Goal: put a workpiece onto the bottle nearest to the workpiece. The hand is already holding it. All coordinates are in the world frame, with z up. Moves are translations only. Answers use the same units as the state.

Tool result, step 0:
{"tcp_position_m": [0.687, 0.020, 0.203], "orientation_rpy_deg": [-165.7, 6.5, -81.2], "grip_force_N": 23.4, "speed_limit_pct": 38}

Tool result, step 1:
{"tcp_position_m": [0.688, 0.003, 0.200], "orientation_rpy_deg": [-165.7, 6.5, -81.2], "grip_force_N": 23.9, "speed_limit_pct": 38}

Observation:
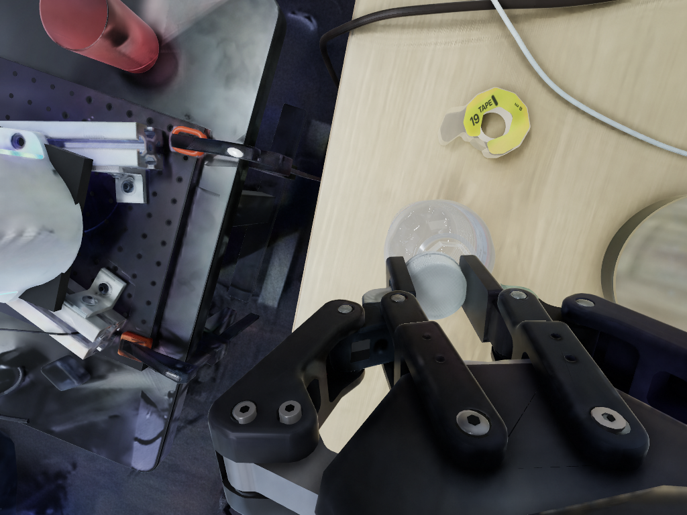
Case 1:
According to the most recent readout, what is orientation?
[-165.7, 6.5, -81.2]
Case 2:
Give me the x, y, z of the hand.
[0.688, 0.003, 0.200]
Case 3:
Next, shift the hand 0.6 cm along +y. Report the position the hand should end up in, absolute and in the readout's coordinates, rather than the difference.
[0.688, 0.009, 0.200]
